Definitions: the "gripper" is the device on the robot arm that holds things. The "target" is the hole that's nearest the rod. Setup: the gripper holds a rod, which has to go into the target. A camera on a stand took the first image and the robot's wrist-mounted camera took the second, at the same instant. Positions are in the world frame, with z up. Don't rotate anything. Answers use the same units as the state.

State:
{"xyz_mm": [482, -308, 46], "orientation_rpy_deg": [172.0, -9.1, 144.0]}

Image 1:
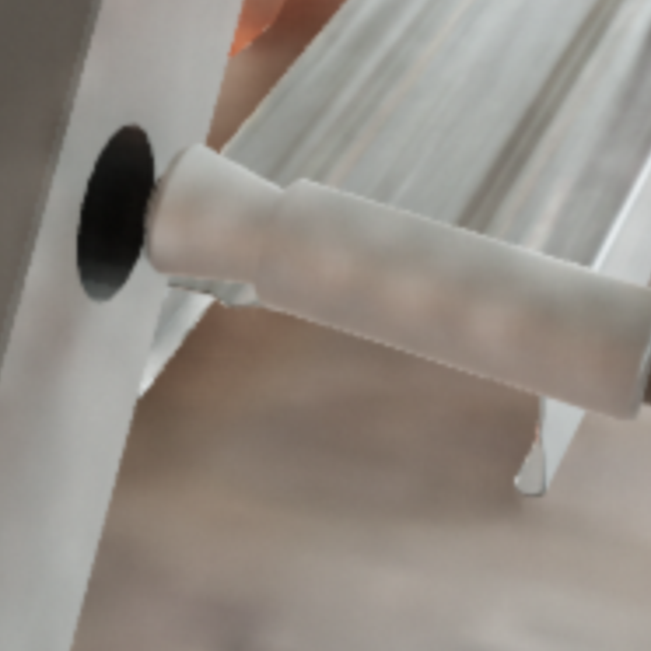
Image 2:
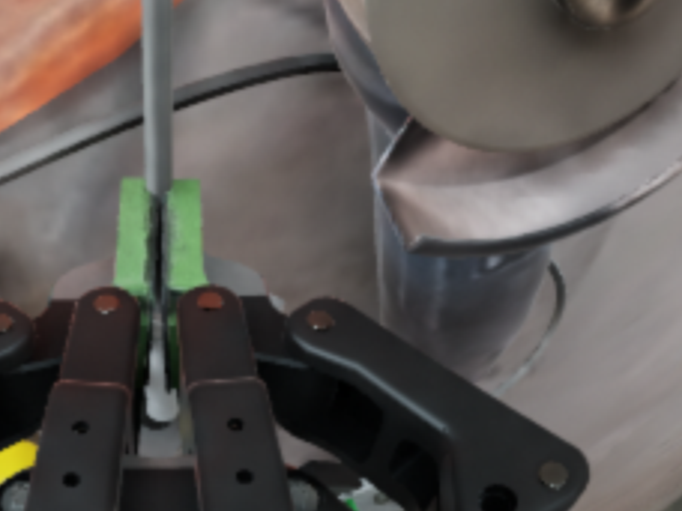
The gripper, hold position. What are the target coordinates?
[482, -308, 46]
